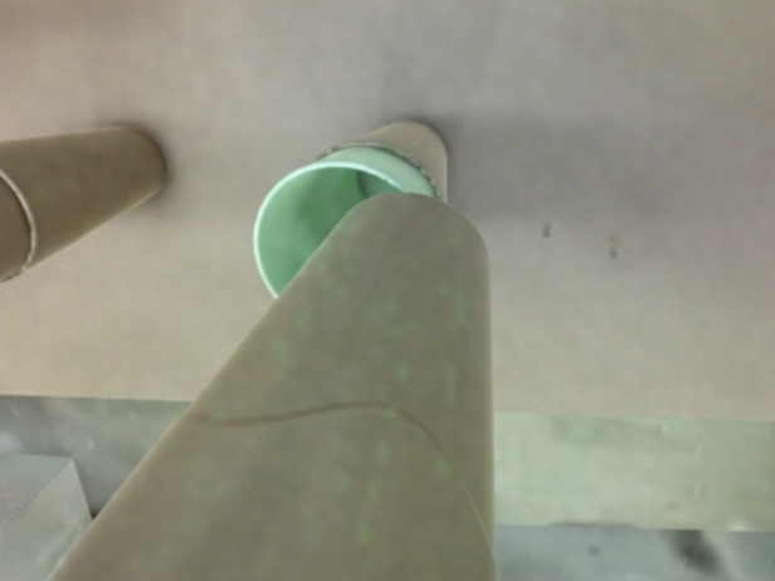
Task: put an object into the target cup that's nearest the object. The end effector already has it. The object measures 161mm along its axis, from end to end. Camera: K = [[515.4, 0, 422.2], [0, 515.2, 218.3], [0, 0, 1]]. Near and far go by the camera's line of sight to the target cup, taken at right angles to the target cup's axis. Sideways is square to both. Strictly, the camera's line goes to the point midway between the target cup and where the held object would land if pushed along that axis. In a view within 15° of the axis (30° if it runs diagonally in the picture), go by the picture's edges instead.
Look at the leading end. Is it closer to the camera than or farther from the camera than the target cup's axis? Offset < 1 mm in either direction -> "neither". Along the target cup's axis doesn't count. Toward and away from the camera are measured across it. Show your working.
Leading end at (410, 261), target cup at (342, 254)
Gap along the axis ≈ 23.9 mm
Pushed straight in, it lands at (417, 240)
Its miss has a component of 46.4 px closer to the camera
Scale that way ≈ 1.95 px/mm
Offset = 46.4 / 1.95 = 23.8 mm
Answer: closer

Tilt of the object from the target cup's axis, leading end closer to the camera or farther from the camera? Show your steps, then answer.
Leading end at (410, 261)
50 mm back along its center line: (381, 345)
If it were straight, that would be at (389, 322)
The difference has a component of 24.7 px farther from the camera
At about 2.62 px/mm, that's 24.7 / 2.62 = 9.4 mm
Its rear end leans asin(9.4 / 50) = 11° that way, so its leading end points closer to the camera
Answer: closer
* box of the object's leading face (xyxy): [334, 190, 490, 323]
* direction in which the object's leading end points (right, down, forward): [0.17, -0.48, 0.86]
